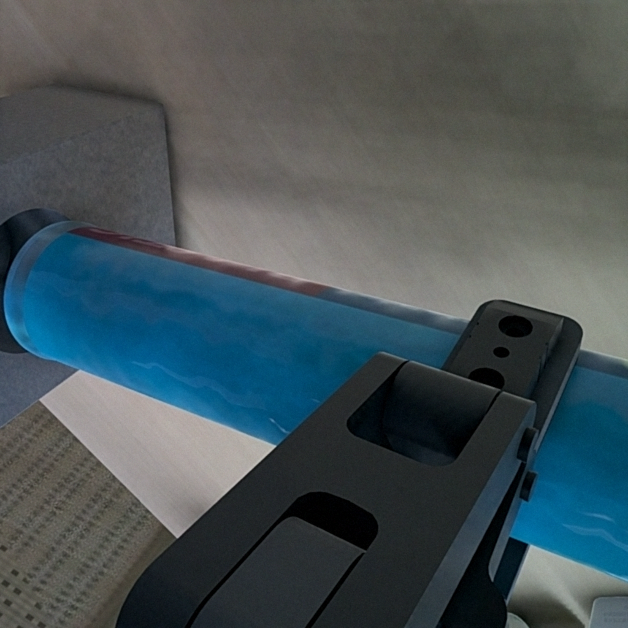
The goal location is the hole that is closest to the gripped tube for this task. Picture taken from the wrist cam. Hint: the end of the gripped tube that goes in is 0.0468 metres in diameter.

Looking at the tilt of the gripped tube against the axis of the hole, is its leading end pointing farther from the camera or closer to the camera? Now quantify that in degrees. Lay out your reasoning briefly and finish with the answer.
Leading end at (62, 288)
50 mm back along its center line: (177, 325)
If it were straight, that would be at (185, 329)
The difference has a component of 8.1 px closer to the camera
At about 1.77 px/mm, that's 8.1 / 1.77 = 4.6 mm
Its rear end leans asin(4.6 / 50) = 5° that way, so its leading end points farther from the camera
Answer: 5° farther
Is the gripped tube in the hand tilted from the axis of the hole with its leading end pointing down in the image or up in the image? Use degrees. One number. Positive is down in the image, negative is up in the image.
1
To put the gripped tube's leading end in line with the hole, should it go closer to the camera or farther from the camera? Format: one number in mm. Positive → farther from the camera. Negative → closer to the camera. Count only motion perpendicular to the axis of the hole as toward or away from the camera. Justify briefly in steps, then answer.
Leading end at (62, 288), hole at (34, 282)
Gap along the axis ≈ 6.6 mm
Pushed straight in, it lands at (47, 284)
Its miss has a component of 13.6 px farther from the camera
Scale that way ≈ 2.22 px/mm
Offset = 13.6 / 2.22 = 6.1 mm
Answer: -6.1
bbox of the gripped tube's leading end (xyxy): [0, 220, 113, 355]
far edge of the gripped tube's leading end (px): (109, 304)
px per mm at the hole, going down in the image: 3.1
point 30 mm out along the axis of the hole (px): (104, 305)
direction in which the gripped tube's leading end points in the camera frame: [-0.86, -0.24, 0.45]
